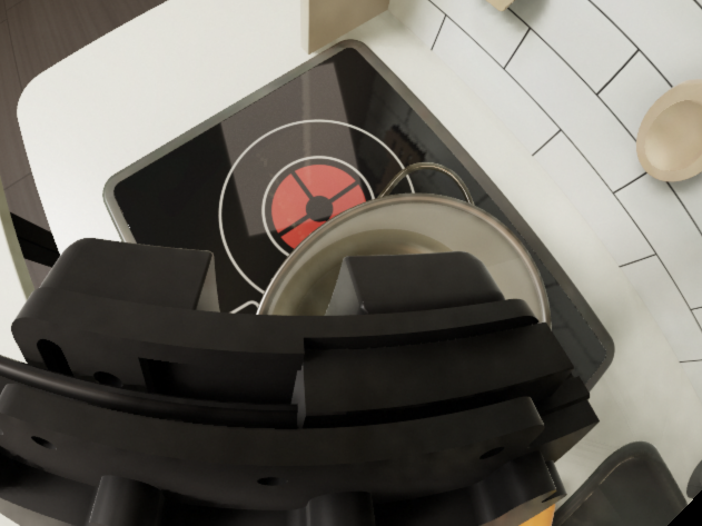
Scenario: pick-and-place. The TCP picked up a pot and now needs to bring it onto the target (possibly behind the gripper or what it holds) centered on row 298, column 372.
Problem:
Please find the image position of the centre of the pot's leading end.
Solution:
[379, 340]
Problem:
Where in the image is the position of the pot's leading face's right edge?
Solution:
[468, 326]
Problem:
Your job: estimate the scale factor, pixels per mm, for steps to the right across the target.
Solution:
1.9
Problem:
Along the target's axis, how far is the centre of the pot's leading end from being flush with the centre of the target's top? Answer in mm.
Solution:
Unclear when looking along the axis: roughly 2 to 25 mm. A side view would settle it.
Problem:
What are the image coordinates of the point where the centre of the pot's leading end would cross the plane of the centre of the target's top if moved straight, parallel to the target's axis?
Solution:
[376, 339]
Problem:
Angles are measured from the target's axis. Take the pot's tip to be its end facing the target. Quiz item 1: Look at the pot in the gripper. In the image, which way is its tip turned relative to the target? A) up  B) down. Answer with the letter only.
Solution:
A
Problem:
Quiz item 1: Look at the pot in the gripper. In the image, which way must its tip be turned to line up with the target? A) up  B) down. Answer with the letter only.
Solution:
B
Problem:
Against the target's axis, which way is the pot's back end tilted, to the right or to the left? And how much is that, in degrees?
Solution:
right, 5°
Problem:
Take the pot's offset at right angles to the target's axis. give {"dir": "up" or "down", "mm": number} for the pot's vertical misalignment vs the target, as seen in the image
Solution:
{"dir": "down", "mm": 21.7}
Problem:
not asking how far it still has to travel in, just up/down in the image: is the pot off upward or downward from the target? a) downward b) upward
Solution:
a
